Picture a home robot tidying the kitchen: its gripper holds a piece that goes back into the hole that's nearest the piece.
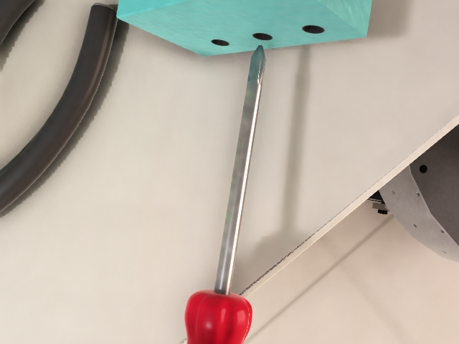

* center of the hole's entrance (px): [262, 36]
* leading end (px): [260, 45]
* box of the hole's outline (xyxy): [253, 33, 271, 40]
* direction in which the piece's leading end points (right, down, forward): [0.16, -0.98, 0.12]
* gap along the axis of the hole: 2.8 mm
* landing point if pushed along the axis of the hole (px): [261, 38]

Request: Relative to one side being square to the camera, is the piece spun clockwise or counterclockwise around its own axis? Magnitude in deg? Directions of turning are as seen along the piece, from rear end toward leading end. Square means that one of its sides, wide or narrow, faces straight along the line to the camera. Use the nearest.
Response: Hard to tell from this view: probably between 6 deg counterclockwise and 36 deg counterclockwise. A closer look or another angle would help.

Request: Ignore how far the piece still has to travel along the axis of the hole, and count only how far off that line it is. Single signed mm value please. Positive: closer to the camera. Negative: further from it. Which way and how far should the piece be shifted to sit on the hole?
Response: 1.9

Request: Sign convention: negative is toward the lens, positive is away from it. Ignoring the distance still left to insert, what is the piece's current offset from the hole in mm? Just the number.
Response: 1.9

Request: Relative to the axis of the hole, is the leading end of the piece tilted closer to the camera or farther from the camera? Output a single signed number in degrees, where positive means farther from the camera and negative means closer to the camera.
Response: 5
